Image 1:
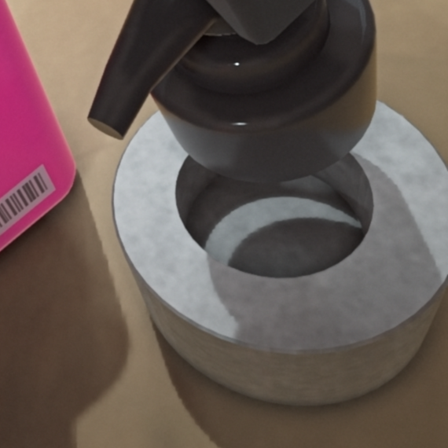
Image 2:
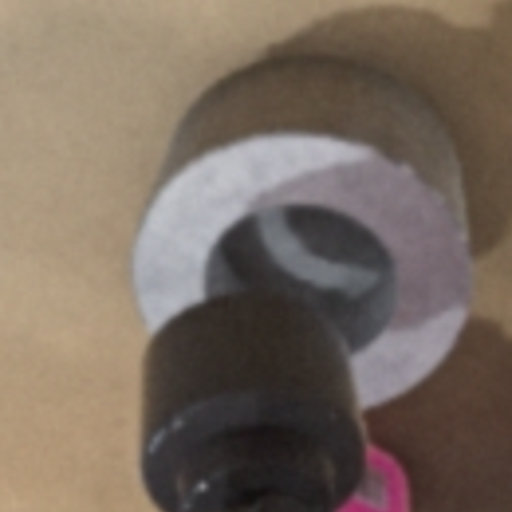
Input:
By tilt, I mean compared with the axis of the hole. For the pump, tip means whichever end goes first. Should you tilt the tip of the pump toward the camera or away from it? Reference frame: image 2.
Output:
away
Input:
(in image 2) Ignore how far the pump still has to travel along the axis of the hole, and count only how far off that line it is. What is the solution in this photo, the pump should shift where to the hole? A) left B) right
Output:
B
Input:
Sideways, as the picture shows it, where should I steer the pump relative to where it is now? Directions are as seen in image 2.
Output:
Further right
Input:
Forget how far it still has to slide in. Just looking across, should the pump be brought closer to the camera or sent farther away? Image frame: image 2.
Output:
closer
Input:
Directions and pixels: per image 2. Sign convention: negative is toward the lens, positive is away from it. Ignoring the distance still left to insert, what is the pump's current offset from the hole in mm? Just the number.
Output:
2
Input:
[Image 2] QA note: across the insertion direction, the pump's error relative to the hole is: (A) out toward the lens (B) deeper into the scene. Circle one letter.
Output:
B
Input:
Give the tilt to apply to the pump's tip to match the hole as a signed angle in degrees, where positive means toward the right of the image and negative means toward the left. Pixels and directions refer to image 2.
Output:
+10°
